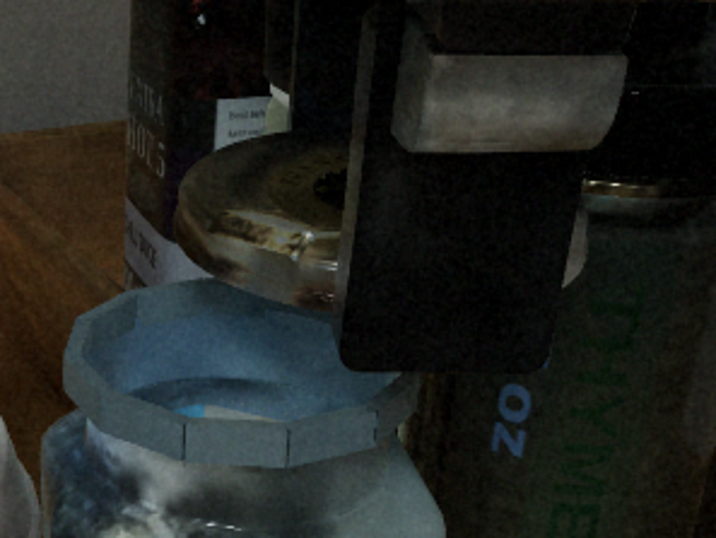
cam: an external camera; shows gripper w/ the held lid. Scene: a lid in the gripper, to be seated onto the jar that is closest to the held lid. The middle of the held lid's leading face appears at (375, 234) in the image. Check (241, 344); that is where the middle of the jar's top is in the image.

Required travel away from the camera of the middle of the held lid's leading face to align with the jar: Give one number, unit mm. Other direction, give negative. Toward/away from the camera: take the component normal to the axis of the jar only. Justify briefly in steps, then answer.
Lower end at (375, 234), jar at (241, 344)
Gap along the axis ≈ 11.6 mm
Pushed straight on, it lands at (366, 321)
Its miss has a component of 31.3 px farther from the camera
Scale that way ≈ 3.4 px/mm
Offset = 31.3 / 3.4 = 9.2 mm
So: -9.2
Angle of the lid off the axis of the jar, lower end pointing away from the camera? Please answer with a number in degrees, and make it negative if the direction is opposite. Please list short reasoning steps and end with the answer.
Lower end at (375, 234)
10 mm back along its center line: (382, 155)
If it were straight, that would be at (383, 155)
The difference has a component of 0.4 px closer to the camera
At about 2.56 px/mm, that's 0.4 / 2.56 = 0.2 mm
Its rear end leans asin(0.2 / 10) = 1° that way, so its lower end points farther from the camera
So: +1
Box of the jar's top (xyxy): [66, 276, 420, 430]
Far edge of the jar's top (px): (253, 276)
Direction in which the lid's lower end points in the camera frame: [-0.01, 0.88, 0.47]
